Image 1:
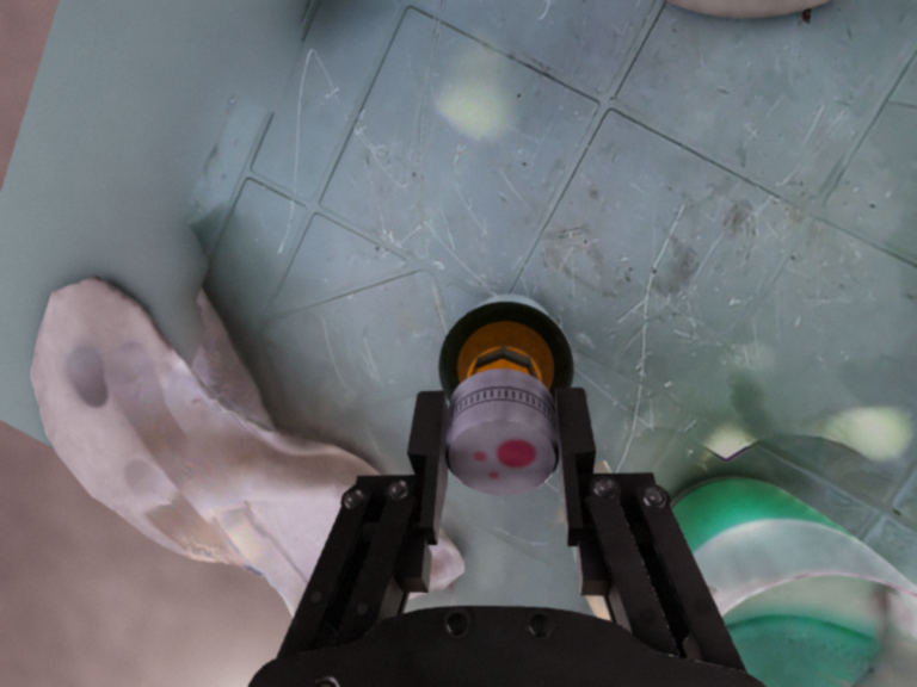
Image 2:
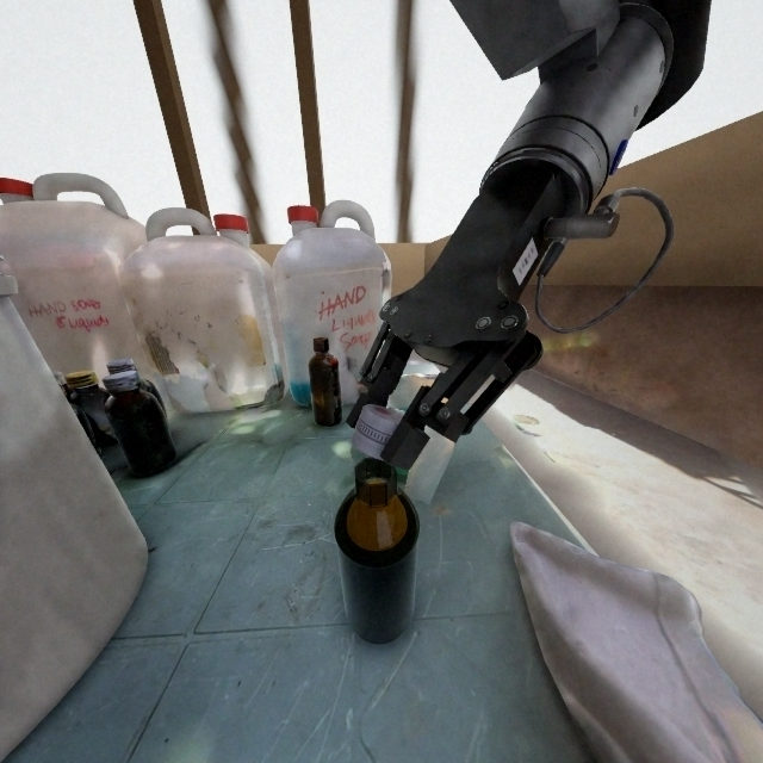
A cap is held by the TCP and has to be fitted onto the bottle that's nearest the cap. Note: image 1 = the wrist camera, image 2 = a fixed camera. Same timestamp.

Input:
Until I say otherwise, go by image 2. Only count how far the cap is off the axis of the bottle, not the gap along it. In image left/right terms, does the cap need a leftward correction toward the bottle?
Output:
Yes
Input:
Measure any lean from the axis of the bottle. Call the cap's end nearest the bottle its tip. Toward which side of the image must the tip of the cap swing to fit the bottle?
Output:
Right
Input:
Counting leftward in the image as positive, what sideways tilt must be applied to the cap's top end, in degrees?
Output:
22°
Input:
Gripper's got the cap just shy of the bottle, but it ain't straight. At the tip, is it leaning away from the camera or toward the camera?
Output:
Toward
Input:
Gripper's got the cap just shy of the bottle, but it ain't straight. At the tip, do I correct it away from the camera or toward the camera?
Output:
Away
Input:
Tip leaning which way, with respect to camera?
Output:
Toward the camera.
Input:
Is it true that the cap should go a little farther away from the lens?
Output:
No
